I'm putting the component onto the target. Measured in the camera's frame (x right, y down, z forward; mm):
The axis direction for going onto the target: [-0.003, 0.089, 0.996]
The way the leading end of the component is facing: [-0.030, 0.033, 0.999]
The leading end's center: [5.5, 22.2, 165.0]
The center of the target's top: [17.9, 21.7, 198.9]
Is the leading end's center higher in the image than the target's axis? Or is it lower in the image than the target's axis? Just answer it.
Lower
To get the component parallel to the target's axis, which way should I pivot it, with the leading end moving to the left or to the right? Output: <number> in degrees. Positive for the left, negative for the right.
-1.6
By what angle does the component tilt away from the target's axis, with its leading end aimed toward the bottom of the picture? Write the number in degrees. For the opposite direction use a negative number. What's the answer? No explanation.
-3.2
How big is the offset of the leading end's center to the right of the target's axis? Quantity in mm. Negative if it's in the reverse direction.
-12.5
